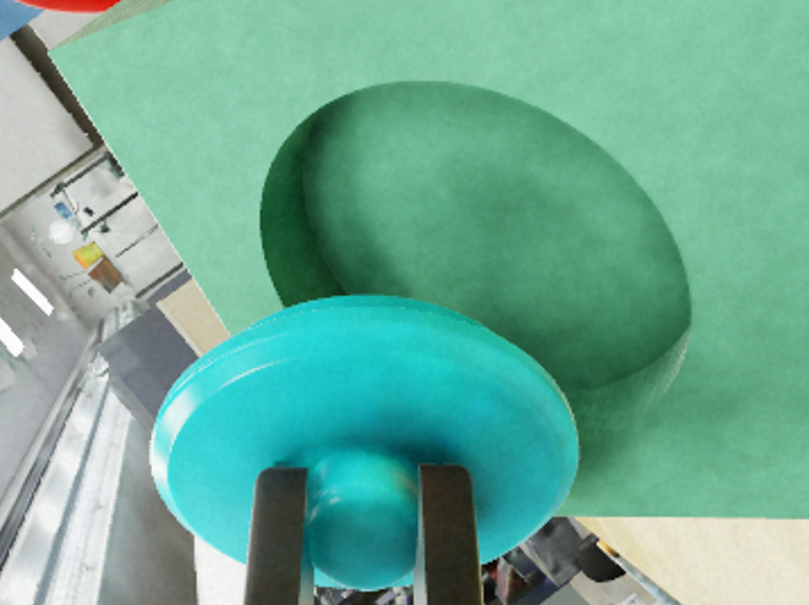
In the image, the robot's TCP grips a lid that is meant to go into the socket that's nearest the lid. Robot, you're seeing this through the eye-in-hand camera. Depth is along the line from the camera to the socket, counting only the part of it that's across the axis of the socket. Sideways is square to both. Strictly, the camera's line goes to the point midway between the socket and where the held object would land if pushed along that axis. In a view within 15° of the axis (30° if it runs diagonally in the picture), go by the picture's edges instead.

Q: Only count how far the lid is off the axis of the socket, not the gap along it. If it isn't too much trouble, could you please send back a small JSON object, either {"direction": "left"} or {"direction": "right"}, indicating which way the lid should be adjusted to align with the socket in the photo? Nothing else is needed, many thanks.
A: {"direction": "right"}
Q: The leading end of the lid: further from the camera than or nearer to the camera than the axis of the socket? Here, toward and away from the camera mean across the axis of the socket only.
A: further
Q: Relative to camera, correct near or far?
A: Near
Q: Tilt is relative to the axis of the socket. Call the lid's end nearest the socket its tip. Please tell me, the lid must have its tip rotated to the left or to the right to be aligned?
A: To the right.
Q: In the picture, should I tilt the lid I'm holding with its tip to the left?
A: No
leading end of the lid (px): [367, 418]
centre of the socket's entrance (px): [460, 291]
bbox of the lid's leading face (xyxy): [196, 291, 537, 516]
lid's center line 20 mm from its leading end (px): [365, 535]
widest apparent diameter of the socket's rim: 456 px
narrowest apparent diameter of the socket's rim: 338 px
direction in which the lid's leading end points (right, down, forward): [-0.01, -0.74, 0.68]
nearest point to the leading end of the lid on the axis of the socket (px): [431, 339]
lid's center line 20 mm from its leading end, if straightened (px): [302, 523]
